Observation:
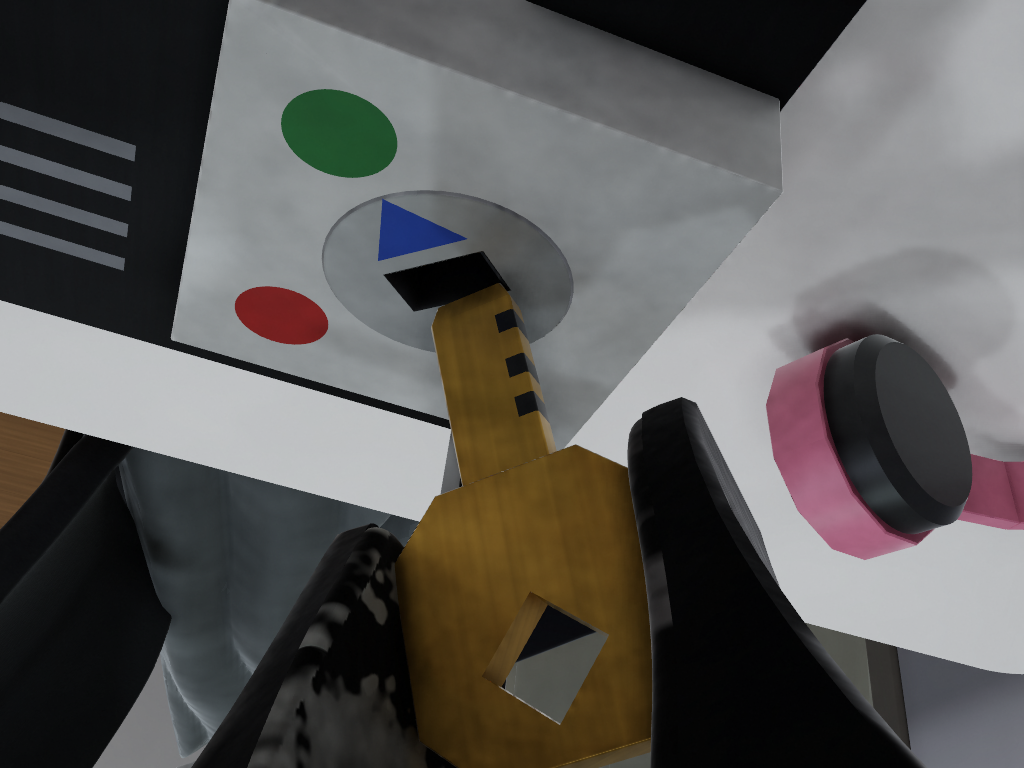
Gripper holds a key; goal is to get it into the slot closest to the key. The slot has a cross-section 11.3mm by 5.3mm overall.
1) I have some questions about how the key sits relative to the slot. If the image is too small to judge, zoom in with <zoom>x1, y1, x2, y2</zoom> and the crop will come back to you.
<zoom>200, 120, 660, 580</zoom>
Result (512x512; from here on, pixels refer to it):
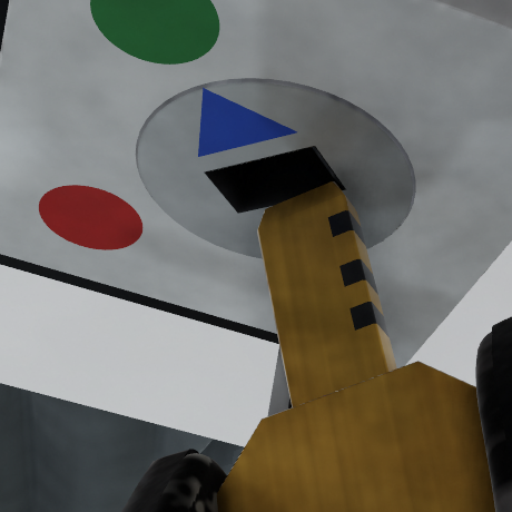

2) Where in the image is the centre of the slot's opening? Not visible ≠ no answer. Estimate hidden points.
(274, 180)

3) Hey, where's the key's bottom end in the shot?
(302, 198)

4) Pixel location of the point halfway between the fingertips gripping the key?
(388, 482)

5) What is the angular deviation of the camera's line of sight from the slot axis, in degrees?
51

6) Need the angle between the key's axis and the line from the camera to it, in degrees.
54

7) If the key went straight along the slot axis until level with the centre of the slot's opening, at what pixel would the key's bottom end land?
(304, 181)

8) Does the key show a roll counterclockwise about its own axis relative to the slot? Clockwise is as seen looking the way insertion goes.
no

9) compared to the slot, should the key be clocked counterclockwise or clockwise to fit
counterclockwise

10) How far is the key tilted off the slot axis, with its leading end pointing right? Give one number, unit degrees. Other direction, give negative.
-18

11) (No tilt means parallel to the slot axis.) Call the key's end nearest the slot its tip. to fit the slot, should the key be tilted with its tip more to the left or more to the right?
right

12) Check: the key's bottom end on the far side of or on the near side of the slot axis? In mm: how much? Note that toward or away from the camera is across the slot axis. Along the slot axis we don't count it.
1 mm to the near side
